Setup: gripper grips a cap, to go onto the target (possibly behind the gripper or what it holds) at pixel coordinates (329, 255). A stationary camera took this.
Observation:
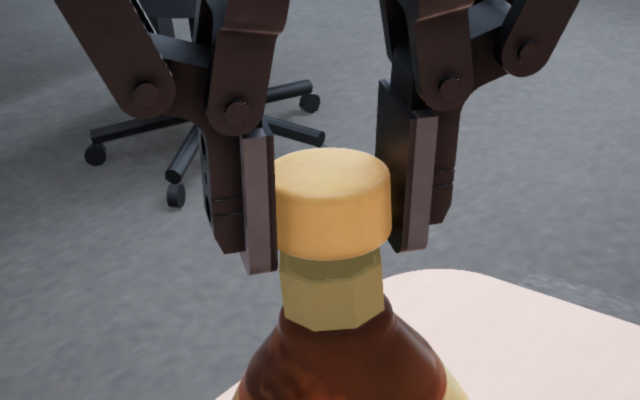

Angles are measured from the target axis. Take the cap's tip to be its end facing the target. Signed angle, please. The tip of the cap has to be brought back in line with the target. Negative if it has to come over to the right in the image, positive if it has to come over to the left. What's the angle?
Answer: -4°

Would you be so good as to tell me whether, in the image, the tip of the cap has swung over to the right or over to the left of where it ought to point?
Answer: It has swung 4° over to the left.

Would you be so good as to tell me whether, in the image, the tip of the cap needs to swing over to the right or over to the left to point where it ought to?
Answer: It needs to swing 4° over to the right.

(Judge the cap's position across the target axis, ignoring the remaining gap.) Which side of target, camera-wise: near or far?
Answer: Far.

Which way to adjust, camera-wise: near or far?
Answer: Near.

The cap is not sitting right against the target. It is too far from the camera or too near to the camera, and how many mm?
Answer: Too far from the camera, by 7.8 mm.
